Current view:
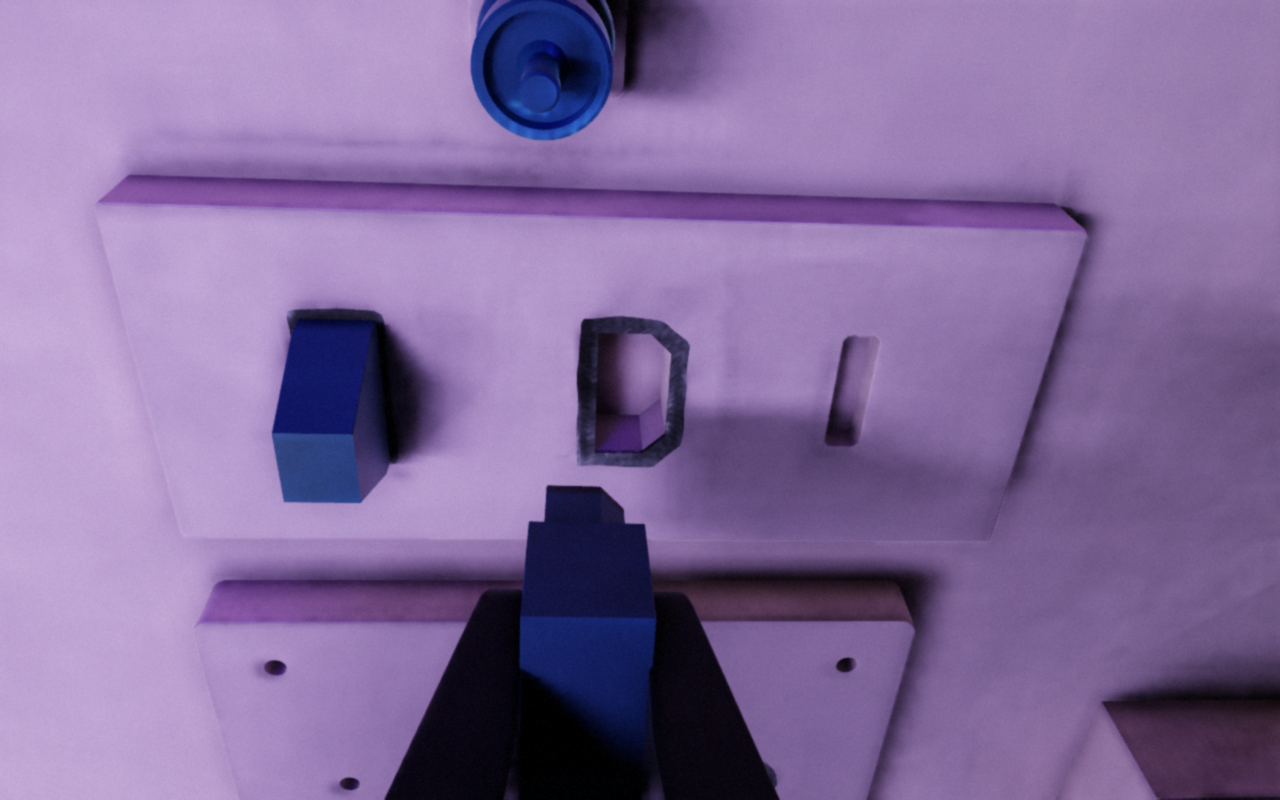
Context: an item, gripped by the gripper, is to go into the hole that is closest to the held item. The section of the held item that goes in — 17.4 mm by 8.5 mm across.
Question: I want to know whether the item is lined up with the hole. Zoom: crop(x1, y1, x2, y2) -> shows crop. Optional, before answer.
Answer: crop(330, 150, 980, 800)
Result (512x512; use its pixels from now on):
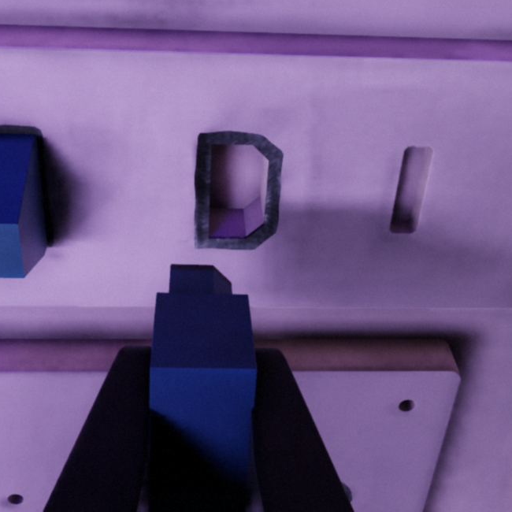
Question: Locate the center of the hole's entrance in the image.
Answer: (238, 193)
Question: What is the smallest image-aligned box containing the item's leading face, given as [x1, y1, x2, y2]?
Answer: [168, 264, 231, 368]
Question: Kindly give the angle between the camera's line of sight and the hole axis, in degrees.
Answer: 33
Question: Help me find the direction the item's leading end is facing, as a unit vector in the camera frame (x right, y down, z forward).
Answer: [-0.06, -0.41, 0.91]
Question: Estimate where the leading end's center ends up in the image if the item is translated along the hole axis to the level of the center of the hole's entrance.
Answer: (198, 222)
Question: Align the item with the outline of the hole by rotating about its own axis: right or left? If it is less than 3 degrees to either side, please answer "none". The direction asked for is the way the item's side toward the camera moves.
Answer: none
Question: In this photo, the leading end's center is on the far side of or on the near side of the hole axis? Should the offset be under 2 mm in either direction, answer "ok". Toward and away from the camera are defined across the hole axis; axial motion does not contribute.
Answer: far side
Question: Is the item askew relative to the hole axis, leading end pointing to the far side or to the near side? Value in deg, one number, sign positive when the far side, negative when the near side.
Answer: 9
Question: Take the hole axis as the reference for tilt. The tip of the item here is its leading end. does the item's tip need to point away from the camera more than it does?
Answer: no
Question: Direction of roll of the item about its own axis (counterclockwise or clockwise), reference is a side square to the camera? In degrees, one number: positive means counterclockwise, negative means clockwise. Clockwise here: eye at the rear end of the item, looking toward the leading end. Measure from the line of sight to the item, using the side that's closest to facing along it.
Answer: -2
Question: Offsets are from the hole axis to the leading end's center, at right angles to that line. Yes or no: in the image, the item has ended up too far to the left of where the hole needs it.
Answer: Yes
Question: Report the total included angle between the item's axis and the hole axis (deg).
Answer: 9
